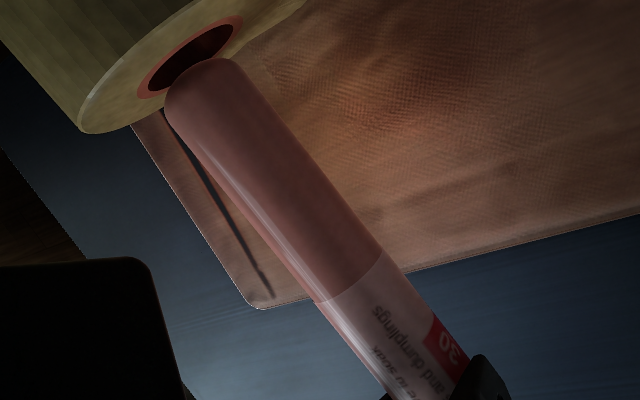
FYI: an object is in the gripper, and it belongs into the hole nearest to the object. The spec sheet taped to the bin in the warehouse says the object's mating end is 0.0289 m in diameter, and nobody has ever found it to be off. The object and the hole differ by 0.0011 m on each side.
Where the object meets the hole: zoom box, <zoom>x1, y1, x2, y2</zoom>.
<zoom>40, 0, 430, 390</zoom>
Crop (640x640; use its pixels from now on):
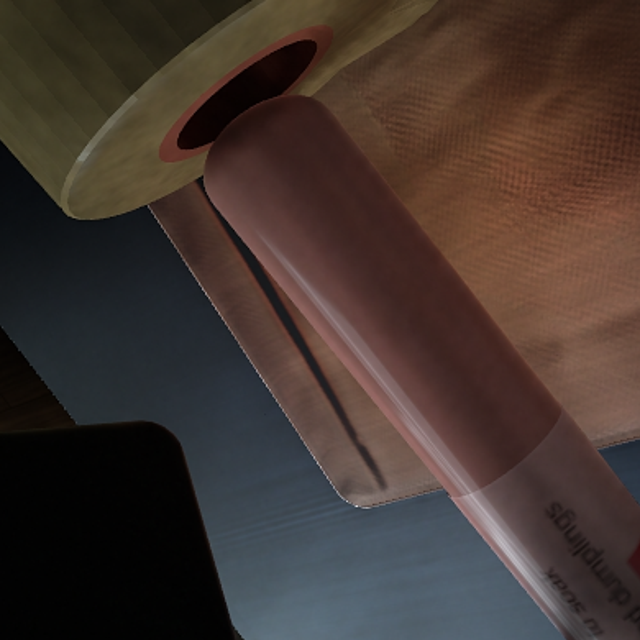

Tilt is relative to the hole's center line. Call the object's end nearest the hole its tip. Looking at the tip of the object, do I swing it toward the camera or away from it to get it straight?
Toward

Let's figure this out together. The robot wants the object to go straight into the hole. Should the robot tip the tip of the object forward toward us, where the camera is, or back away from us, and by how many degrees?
Forward toward us, 5 degrees.

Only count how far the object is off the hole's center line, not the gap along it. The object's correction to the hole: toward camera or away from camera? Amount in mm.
Toward camera, 7.6 mm.

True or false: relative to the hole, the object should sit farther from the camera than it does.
False
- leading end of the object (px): (244, 121)
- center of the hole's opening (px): (248, 96)
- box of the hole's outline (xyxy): [177, 40, 316, 149]
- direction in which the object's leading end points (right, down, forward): [-0.61, -0.78, -0.11]
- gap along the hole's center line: 1.2 mm
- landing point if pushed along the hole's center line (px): (239, 115)
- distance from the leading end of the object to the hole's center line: 8.4 mm
